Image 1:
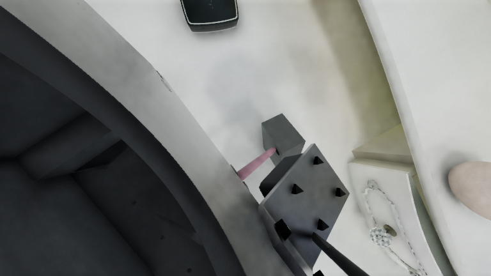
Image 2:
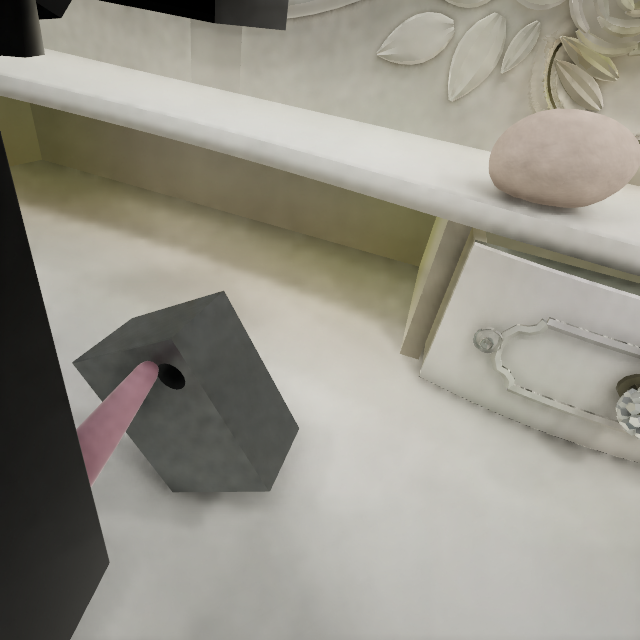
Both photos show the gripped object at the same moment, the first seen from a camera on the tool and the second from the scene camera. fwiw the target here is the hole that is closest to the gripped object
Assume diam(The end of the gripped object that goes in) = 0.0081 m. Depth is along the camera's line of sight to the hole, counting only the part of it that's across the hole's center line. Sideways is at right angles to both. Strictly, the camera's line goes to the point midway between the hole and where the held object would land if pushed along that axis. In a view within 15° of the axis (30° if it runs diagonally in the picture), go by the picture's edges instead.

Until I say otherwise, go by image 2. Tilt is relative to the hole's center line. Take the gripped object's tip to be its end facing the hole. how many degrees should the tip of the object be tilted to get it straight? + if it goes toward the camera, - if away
+8.3°

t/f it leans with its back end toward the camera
true

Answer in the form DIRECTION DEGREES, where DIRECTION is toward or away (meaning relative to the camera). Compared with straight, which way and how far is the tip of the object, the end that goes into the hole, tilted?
away 8.3

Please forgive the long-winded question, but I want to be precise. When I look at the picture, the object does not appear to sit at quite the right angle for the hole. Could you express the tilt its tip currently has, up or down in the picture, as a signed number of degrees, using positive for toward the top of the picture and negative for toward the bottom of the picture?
+7.3°

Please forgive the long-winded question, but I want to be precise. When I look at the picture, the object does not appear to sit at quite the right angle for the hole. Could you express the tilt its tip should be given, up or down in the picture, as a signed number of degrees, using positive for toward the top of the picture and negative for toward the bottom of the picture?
-7.3°

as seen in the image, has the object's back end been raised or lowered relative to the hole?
it's been lowered.

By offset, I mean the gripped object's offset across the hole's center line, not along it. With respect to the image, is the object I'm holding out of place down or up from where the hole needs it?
up
